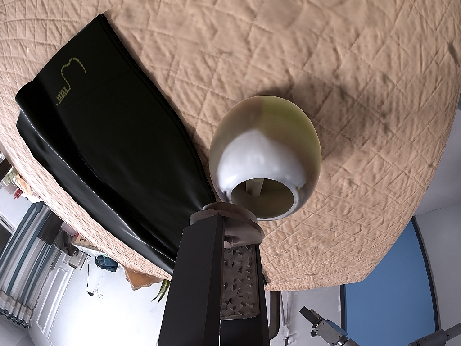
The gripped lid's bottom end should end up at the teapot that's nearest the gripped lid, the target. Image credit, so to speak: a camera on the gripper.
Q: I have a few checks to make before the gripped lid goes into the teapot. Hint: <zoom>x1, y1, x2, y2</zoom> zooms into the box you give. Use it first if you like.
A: <zoom>120, 110, 330, 320</zoom>
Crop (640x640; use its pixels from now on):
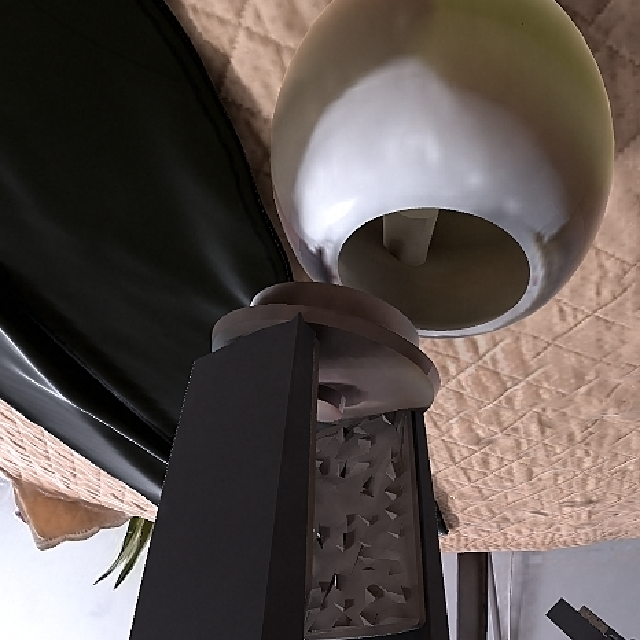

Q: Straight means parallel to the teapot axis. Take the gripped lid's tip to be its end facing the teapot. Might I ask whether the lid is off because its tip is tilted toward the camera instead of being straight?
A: Yes

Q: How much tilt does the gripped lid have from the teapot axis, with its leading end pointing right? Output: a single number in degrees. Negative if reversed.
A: 2.4

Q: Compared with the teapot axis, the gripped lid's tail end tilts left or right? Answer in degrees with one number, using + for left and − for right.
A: 2.4

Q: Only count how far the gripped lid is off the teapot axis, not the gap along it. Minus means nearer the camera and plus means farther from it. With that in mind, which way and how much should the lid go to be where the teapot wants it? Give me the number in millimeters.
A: -8.2 mm

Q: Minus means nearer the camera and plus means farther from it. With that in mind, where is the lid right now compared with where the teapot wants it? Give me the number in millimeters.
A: +8.2 mm

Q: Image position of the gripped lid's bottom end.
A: (333, 332)

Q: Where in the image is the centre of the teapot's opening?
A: (433, 276)

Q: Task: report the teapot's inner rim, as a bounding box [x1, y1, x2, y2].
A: [336, 208, 529, 330]

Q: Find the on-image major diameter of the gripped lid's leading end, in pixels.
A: 173

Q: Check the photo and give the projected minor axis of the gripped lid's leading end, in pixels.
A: 84

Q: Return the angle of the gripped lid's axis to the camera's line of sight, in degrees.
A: 61.0

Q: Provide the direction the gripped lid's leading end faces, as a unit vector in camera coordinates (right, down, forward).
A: [0.21, -0.71, 0.67]

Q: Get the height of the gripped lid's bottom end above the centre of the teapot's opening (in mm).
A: 11.5

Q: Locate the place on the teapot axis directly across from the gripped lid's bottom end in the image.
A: (428, 323)
